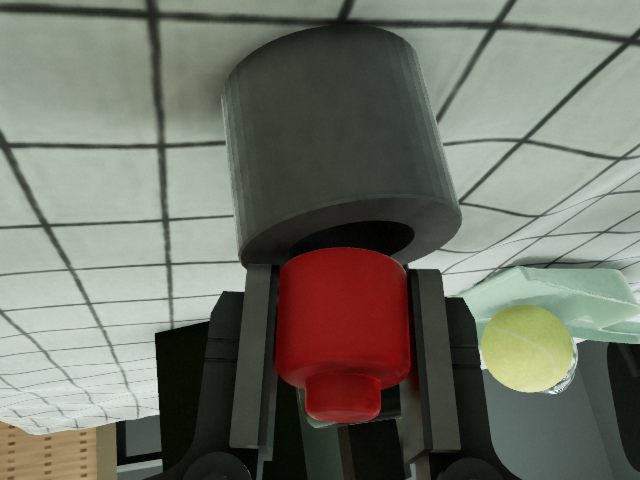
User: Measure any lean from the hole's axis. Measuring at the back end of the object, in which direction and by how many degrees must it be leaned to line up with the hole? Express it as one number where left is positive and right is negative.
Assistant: -8.9°
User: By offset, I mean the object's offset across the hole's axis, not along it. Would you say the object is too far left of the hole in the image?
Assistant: Yes
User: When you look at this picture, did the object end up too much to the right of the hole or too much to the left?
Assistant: left
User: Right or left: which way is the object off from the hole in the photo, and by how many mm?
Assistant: Left, 3 mm
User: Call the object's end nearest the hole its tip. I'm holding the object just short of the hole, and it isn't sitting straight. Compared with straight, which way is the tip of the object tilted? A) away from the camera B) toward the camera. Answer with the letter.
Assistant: A
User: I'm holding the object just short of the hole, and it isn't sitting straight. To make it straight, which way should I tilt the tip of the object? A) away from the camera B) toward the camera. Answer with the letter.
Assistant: B
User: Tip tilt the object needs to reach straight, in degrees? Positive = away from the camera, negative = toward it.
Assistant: -9.8°
